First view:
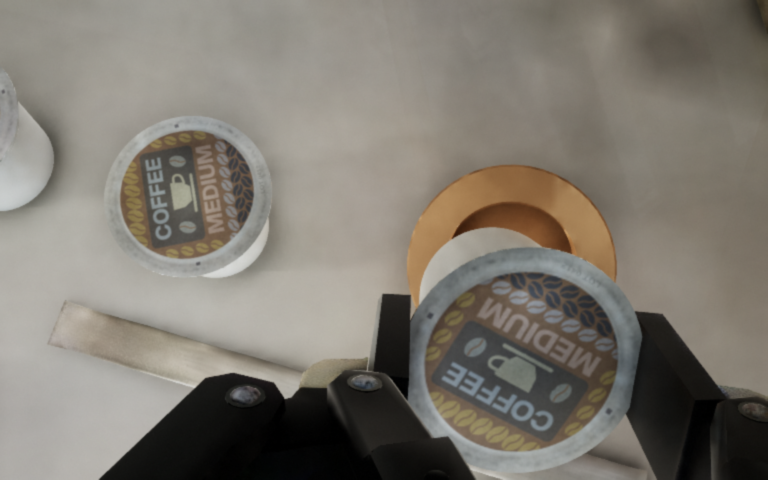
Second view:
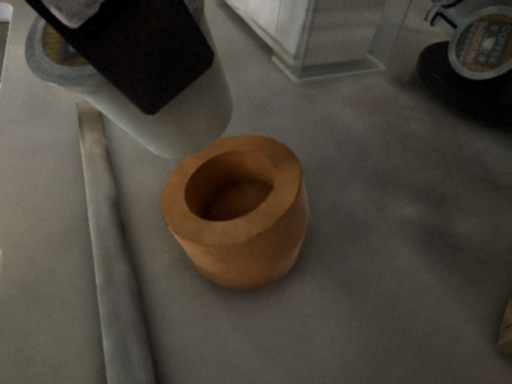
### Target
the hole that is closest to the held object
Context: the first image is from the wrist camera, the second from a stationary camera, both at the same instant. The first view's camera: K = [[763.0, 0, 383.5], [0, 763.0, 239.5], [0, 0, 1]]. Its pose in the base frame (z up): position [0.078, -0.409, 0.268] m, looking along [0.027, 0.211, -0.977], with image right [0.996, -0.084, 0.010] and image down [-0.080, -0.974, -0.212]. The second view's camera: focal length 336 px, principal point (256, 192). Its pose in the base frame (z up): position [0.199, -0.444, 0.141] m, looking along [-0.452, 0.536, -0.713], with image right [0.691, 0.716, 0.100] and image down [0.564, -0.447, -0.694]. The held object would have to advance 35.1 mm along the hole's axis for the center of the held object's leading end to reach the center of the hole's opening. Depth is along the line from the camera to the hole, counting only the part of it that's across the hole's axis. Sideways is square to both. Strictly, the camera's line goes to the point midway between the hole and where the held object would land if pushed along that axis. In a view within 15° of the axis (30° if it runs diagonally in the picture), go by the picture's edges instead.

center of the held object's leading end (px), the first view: (488, 293)
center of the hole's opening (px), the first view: (509, 268)
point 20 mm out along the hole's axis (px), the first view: (509, 277)
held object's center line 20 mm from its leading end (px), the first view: (501, 321)
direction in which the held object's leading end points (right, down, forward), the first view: [-0.02, -0.26, 0.97]
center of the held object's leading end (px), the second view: (187, 116)
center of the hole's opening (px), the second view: (228, 182)
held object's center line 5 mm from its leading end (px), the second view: (181, 107)
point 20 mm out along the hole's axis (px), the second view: (214, 149)
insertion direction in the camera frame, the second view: [0.23, 0.64, 0.73]
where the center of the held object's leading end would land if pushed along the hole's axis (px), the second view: (217, 179)
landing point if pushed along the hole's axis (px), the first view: (491, 276)
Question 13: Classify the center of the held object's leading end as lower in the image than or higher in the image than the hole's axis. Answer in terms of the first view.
lower
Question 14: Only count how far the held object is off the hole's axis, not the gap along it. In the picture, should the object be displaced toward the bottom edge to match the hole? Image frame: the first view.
No
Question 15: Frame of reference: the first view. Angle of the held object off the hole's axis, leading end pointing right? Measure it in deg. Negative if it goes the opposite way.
-10
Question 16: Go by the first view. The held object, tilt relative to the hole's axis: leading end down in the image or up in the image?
up
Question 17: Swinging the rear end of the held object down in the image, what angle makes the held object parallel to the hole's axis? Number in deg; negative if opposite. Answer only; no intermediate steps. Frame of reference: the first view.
-10
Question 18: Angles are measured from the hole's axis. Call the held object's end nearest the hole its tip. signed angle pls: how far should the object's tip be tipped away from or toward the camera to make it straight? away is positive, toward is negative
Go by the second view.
-13°
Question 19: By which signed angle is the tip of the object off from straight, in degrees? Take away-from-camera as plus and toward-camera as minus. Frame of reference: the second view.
+13°
